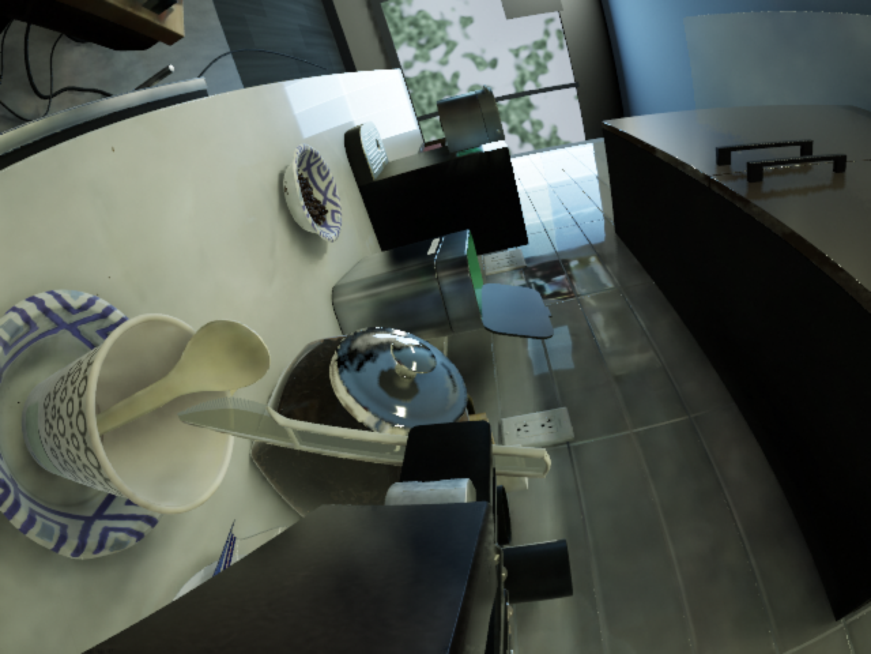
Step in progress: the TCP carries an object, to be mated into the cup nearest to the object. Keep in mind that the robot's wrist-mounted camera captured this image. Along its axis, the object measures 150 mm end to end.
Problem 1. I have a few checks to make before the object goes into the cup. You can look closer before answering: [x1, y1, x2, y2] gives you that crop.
[0, 190, 380, 570]
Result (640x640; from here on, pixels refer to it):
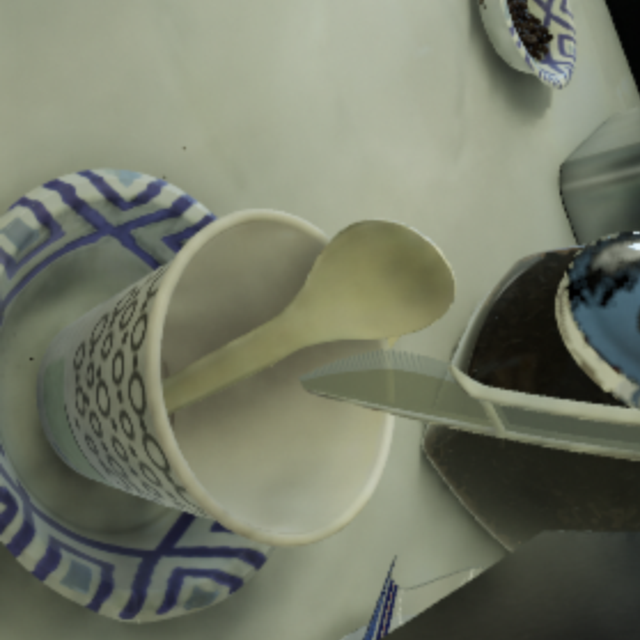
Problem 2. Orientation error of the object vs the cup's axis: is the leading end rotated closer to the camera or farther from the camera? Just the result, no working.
Farther
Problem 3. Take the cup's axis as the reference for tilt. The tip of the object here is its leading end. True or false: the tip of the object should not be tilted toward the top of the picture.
True
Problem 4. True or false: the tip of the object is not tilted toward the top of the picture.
False
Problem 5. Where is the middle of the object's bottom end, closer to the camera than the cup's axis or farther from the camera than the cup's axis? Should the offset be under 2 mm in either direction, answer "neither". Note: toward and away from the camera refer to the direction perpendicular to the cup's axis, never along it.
neither
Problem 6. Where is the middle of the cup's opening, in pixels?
(290,376)
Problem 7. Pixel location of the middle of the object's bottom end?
(300,383)
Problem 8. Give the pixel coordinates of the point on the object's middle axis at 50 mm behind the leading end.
(432,413)
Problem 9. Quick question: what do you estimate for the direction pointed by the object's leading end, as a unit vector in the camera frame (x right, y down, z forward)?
[-0.94, 0.00, 0.35]
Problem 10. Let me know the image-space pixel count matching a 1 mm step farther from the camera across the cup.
2.7
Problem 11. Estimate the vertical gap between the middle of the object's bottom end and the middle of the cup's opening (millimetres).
3.2 mm
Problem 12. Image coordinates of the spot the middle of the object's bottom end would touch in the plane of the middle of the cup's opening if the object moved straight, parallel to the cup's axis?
(292,384)
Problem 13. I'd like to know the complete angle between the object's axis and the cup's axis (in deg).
14 deg
